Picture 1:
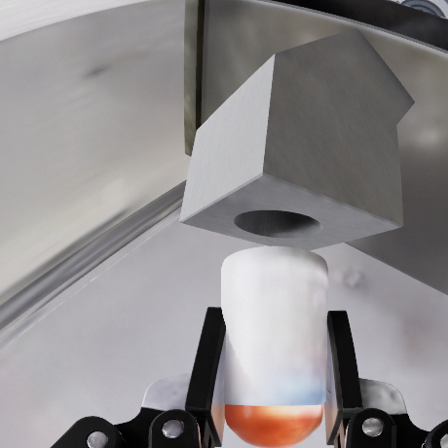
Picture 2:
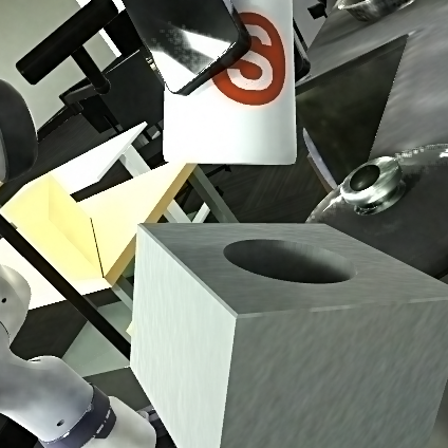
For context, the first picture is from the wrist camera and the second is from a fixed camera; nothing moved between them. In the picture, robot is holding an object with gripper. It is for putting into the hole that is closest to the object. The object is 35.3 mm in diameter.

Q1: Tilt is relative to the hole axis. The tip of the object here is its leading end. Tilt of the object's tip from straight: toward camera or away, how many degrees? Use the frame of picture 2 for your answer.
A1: Toward, 8°
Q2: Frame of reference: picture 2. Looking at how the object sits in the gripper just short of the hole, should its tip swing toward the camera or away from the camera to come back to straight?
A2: Its tip should swing 8° away from the camera.
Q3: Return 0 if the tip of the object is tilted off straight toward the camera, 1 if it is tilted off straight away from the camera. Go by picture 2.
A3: 0
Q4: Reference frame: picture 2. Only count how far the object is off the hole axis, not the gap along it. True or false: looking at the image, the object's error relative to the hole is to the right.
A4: False
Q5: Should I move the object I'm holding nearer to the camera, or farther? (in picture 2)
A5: I should move it nearer.
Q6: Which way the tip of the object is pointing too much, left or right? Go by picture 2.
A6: It points too much to the right.
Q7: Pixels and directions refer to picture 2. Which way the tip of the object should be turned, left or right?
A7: It should be turned to the left.
